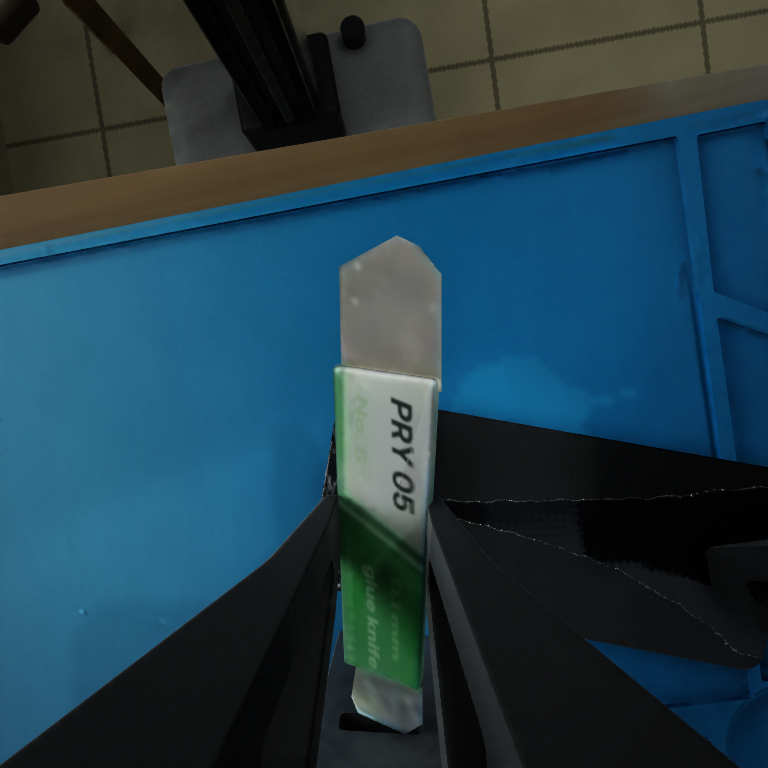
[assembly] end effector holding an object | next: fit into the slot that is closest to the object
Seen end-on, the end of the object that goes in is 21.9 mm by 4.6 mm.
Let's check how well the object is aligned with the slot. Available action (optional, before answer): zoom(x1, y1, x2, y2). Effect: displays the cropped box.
zoom(190, 398, 560, 768)
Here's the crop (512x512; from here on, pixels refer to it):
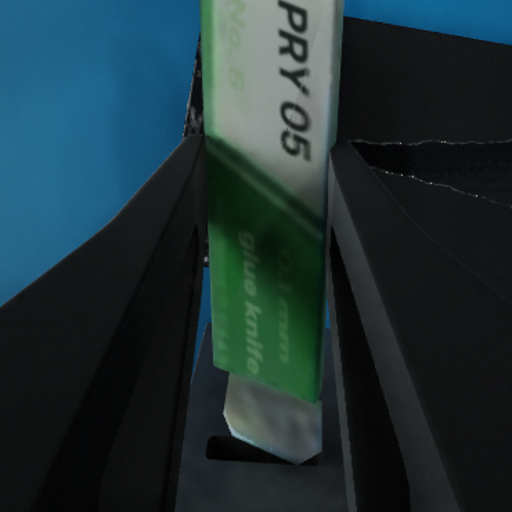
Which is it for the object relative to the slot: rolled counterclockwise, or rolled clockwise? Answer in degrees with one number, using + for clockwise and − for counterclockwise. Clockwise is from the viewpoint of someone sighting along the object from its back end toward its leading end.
16
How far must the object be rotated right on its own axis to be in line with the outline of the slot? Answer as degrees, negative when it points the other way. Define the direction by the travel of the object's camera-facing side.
16
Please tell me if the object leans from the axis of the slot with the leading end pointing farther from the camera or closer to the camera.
farther
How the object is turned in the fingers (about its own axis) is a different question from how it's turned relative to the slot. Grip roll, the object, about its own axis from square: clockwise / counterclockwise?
clockwise
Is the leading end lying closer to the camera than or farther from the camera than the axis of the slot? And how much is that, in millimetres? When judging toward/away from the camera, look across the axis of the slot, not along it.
2 mm closer
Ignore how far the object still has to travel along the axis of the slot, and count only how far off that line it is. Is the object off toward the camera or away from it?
toward
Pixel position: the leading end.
[267, 452]
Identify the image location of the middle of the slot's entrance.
[265, 450]
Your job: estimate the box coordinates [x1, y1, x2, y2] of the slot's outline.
[205, 435, 324, 465]
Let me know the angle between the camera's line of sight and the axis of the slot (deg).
52
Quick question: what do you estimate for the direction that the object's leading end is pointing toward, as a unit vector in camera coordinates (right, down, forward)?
[-0.02, 0.96, 0.30]
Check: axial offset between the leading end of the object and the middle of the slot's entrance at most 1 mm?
yes
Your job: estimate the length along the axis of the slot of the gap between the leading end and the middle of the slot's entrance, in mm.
1
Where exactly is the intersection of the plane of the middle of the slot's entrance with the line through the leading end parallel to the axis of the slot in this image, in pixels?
[267, 457]
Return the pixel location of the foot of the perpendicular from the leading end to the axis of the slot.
[265, 445]
